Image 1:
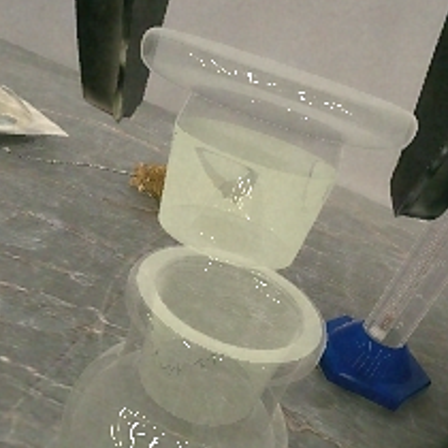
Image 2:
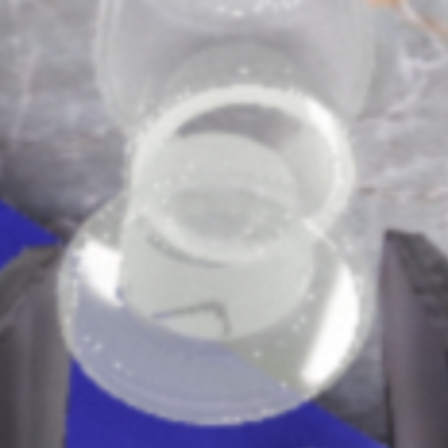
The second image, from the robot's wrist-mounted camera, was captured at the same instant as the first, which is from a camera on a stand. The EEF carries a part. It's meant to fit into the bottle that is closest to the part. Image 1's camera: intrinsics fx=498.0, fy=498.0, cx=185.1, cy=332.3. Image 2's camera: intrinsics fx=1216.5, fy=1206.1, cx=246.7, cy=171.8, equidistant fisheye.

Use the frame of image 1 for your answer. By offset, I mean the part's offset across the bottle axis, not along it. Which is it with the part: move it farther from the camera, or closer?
Move it closer to the camera, 2.4 mm.
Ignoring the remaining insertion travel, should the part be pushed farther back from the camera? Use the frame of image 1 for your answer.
No.
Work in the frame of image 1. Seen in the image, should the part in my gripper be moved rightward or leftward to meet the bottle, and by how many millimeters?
Rightward, 4.4 mm
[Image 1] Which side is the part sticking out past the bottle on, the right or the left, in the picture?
left
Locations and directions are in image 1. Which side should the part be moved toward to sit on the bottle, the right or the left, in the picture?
right
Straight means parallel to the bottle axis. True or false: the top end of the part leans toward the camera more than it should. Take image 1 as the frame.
False
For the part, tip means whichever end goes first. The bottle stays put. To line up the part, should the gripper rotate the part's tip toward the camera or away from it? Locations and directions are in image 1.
Rotate the tip 4° away from the camera.
